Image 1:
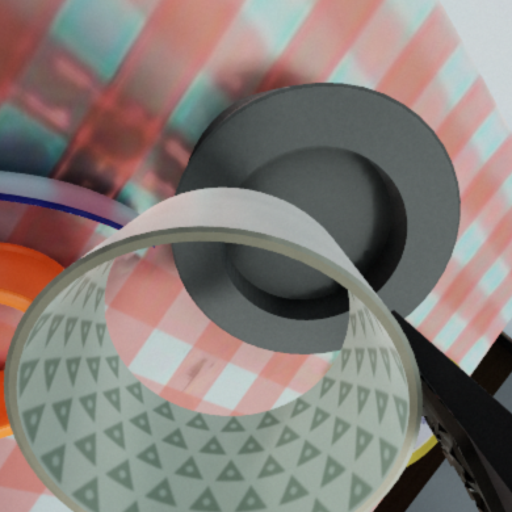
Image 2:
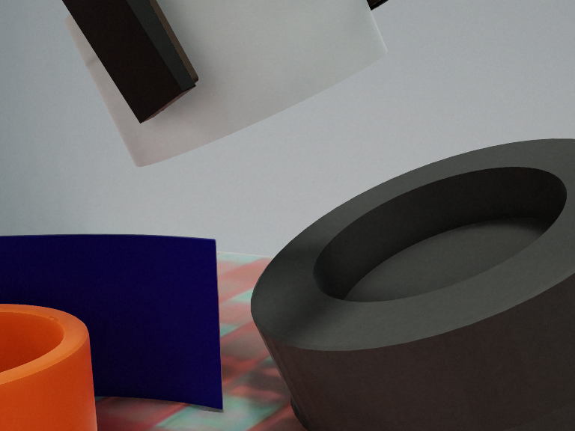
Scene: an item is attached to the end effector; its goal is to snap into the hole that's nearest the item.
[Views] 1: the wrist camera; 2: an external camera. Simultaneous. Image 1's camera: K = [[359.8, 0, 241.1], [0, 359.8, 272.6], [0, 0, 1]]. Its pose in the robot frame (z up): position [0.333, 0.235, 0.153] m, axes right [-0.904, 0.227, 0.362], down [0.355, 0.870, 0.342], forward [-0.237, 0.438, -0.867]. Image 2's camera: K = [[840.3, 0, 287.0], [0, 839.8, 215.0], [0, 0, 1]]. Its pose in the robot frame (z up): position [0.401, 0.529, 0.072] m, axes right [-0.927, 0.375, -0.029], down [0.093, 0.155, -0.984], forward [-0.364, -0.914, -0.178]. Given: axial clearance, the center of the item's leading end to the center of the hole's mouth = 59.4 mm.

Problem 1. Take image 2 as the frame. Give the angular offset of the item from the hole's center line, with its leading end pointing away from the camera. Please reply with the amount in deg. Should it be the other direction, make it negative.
-6
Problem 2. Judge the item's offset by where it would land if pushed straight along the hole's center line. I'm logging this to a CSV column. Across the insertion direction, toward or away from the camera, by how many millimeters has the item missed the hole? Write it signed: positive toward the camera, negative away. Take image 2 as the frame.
6.5
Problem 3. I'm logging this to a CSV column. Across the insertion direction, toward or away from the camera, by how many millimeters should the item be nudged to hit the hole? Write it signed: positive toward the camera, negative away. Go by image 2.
-6.5
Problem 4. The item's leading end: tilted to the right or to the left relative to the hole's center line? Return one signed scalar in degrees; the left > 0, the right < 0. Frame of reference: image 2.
-1
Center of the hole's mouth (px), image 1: (311, 243)
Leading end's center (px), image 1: (226, 319)
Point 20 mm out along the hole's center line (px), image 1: (319, 262)
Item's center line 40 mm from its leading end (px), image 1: (213, 412)
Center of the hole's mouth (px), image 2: (434, 228)
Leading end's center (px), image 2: (260, 107)
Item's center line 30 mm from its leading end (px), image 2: (216, 11)
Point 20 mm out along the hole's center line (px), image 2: (412, 173)
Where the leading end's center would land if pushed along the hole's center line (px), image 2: (336, 277)
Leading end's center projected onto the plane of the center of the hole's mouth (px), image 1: (234, 245)
